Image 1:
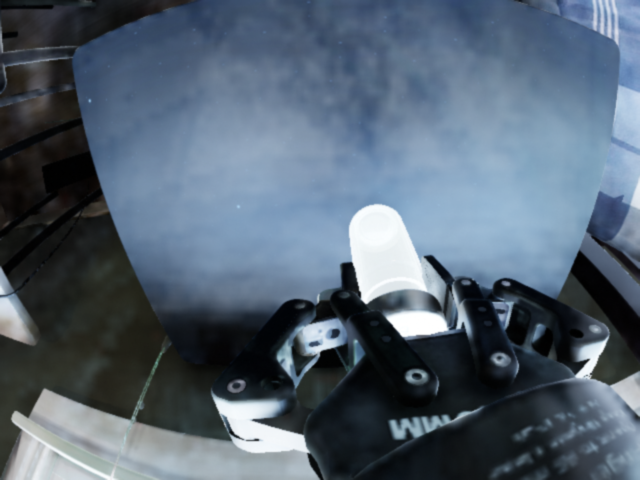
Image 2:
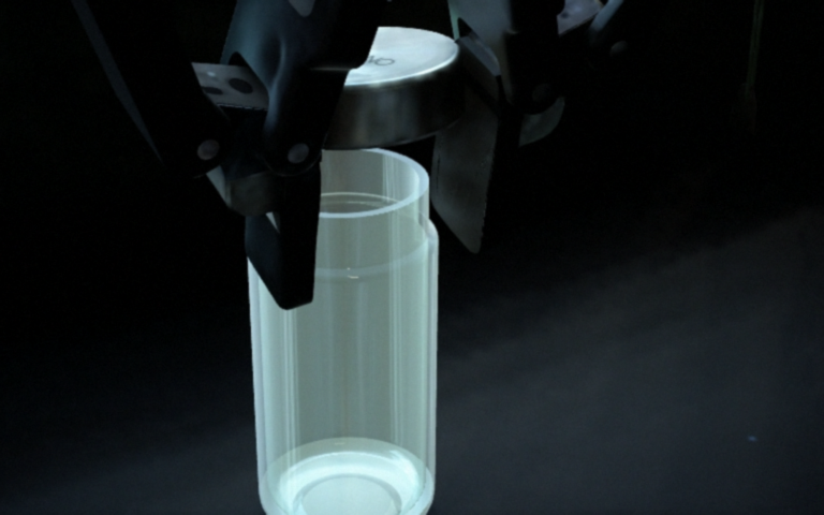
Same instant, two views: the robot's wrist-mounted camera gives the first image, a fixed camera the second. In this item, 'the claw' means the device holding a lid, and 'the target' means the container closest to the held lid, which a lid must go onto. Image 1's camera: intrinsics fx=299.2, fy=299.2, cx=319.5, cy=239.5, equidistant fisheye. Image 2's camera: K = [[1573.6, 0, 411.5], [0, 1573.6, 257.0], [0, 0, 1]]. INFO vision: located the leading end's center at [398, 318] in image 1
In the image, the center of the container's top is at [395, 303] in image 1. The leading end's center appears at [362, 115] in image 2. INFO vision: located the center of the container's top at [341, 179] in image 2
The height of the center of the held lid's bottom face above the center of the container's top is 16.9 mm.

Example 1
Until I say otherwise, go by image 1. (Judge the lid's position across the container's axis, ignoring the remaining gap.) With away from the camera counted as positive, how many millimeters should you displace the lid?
6.5 mm

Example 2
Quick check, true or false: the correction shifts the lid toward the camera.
False

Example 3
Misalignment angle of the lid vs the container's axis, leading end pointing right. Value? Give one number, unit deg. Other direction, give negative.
-1

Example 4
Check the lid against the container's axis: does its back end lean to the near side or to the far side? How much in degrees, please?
Far side, 6 degrees

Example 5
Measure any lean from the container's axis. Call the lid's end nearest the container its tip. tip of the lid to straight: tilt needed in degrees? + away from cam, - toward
+6°
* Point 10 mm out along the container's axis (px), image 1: [398, 316]
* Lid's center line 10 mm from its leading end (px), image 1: [402, 334]
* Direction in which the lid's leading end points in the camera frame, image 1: [-0.01, -0.60, 0.80]
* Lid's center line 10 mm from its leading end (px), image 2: [358, 70]
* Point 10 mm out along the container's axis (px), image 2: [341, 137]
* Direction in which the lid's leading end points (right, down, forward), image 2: [0.06, 0.92, 0.40]
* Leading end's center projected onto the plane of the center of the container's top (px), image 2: [362, 188]
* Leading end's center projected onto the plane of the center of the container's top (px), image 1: [393, 295]
